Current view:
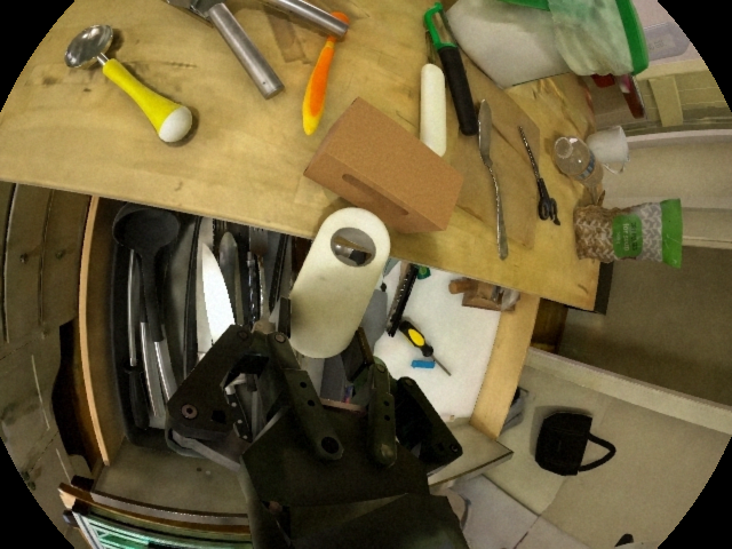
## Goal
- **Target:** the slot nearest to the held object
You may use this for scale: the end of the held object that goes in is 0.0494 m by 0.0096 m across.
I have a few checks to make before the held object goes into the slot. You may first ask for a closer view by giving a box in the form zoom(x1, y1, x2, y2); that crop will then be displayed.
zoom(200, 80, 510, 390)
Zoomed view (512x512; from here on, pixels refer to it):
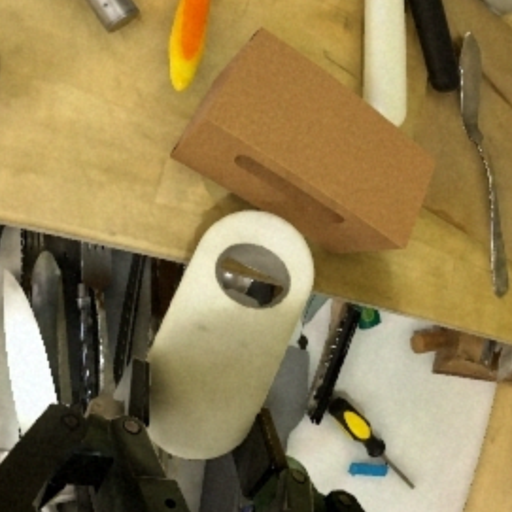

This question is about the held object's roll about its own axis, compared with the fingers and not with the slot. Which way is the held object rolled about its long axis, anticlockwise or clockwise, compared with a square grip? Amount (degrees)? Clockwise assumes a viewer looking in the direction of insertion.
Anticlockwise, 13°

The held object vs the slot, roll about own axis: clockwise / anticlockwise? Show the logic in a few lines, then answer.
Across its leading end, its midline runs from [260, 208] to [296, 226]
Matched to the slot, that would run from [261, 207] to [294, 227]
So it's rolled about 14° anticlockwise
Answer: Anticlockwise
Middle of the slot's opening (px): [290, 190]
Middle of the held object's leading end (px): [278, 217]
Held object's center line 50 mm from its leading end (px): [228, 328]
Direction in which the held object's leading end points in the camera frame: [0.40, -0.91, 0.11]
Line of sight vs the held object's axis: 72°
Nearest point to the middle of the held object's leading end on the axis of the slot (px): [279, 215]
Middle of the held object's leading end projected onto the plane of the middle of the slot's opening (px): [290, 193]
